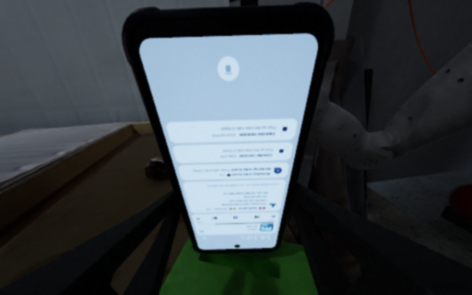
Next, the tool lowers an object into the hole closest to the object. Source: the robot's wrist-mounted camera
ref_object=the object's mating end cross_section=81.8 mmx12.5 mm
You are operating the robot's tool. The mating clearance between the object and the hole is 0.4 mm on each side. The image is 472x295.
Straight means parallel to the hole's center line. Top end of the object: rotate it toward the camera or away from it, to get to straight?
Away
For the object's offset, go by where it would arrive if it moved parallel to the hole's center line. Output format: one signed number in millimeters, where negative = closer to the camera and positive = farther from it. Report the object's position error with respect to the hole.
1.7
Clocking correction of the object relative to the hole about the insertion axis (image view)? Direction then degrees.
CW 13 deg
